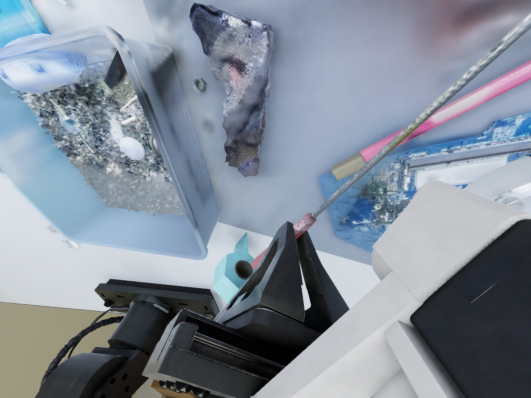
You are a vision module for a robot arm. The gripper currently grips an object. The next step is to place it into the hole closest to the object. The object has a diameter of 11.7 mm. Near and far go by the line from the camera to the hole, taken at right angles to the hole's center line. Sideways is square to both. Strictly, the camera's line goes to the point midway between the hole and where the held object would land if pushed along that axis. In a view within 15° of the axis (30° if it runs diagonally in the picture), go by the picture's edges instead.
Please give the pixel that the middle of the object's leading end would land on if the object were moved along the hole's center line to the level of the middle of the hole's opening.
(251, 270)
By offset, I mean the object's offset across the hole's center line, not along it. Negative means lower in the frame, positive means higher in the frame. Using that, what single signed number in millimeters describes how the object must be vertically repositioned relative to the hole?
+5 mm
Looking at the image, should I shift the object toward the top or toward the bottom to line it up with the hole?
Shift it toward the top of the image.
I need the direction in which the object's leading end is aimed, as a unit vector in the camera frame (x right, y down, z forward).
[-0.48, 0.60, 0.64]
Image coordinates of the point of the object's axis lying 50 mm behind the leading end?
(285, 239)
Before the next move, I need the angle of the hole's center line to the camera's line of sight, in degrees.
38 deg
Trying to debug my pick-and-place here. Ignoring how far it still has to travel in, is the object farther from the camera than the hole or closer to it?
Farther
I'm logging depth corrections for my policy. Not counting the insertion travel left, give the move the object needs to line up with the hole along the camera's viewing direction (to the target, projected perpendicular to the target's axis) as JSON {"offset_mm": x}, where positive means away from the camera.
{"offset_mm": -6}
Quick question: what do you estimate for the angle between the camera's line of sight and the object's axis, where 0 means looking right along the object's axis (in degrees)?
36 deg
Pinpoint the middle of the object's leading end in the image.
(256, 265)
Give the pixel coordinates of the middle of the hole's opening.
(244, 269)
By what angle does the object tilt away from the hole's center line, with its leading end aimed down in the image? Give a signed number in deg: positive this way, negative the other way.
0
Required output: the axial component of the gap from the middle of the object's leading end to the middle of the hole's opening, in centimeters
0.9 cm
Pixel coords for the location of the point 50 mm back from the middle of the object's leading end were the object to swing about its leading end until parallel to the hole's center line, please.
(288, 236)
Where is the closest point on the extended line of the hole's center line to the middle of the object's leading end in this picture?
(248, 265)
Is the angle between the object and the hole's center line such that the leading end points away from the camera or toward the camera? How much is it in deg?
away, 6 deg
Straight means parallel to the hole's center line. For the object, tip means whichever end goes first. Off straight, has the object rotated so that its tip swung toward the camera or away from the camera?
Away from the camera
